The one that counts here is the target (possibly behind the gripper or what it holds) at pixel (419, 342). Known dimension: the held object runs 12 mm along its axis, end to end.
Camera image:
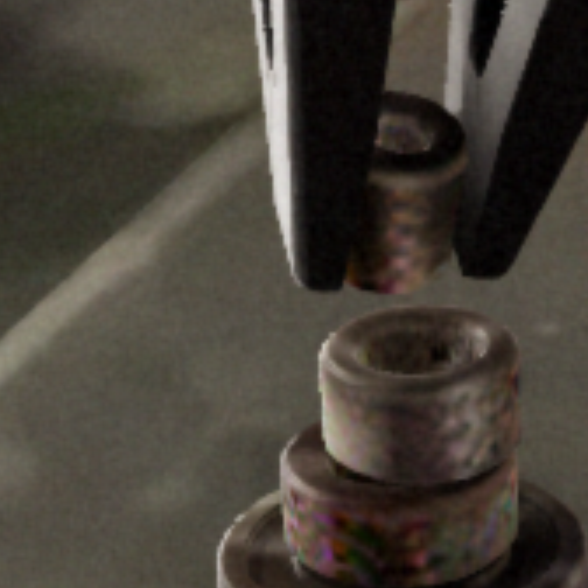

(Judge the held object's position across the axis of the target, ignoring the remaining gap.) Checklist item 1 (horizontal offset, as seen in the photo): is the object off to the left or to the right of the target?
Left
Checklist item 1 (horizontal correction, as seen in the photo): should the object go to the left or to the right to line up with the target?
Right
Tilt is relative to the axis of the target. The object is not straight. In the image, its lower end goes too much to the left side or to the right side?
left
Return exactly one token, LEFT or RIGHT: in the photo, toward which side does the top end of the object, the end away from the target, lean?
RIGHT
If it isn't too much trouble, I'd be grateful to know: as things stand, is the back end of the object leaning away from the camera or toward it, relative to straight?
Toward
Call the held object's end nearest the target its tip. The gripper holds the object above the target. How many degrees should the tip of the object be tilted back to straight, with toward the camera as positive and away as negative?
+14°
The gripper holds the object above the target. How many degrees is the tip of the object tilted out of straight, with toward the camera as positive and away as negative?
-14°
